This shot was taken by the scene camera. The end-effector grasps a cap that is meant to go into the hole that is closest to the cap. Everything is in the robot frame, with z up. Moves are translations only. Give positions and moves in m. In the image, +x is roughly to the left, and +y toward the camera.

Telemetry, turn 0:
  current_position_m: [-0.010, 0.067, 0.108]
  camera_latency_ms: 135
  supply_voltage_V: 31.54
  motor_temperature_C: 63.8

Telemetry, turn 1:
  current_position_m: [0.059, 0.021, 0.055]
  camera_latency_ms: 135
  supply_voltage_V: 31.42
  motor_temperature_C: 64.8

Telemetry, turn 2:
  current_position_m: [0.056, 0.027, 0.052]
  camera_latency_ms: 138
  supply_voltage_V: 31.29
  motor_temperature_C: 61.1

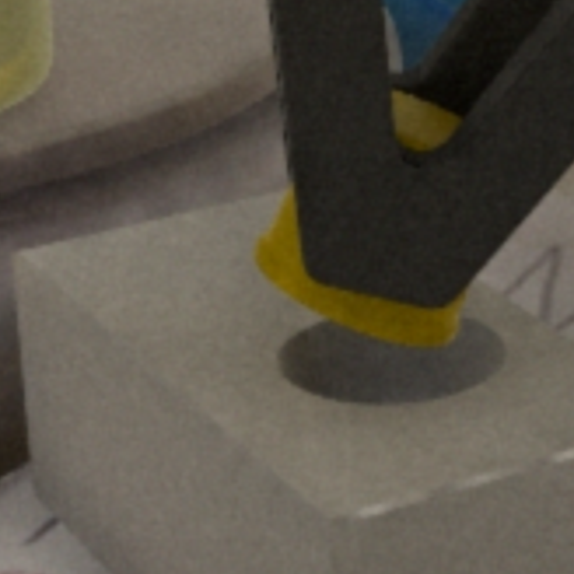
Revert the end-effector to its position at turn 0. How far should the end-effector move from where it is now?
[-0.066, 0.040, 0.056]
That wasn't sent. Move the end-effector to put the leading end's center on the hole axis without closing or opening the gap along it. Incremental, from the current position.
[-0.003, -0.001, 0.000]
